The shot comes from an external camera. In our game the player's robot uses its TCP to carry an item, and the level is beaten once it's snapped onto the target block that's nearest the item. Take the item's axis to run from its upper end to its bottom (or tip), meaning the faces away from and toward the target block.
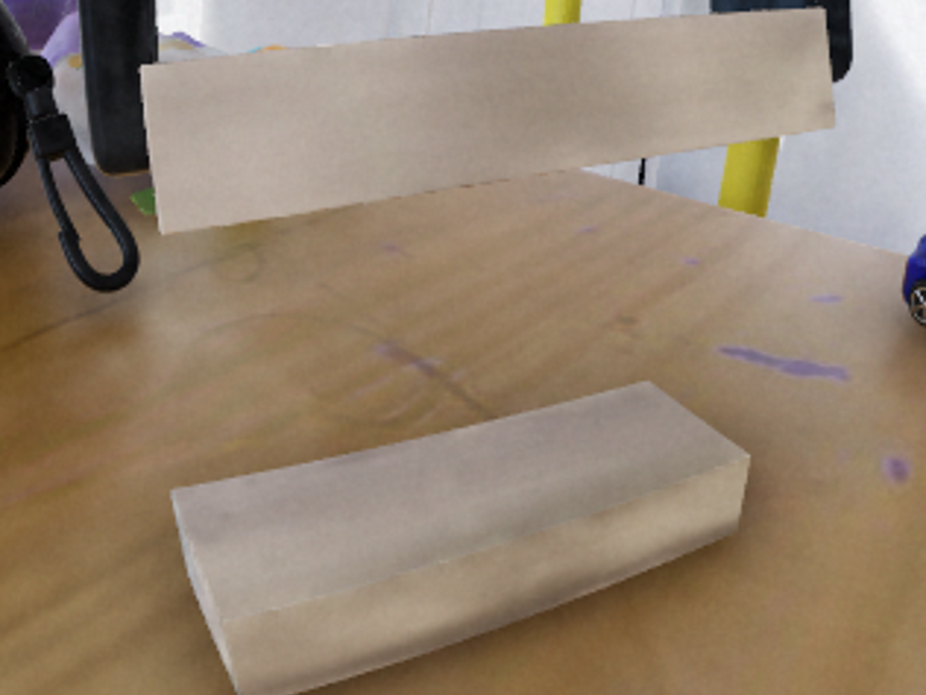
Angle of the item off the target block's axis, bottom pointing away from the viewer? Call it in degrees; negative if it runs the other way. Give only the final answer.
-13
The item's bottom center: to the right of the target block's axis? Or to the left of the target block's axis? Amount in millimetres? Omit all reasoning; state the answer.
1.9 mm right
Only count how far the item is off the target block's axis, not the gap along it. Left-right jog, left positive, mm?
1.9 mm
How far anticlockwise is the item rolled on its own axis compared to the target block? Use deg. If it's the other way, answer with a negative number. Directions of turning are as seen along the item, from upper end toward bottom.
-7
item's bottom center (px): (505, 170)
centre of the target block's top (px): (475, 481)
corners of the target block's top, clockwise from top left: (167, 487), (649, 377), (755, 455), (218, 624)
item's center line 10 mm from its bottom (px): (494, 79)
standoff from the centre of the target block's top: 42.3 mm
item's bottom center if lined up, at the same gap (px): (488, 167)
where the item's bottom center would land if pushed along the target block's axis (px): (489, 484)
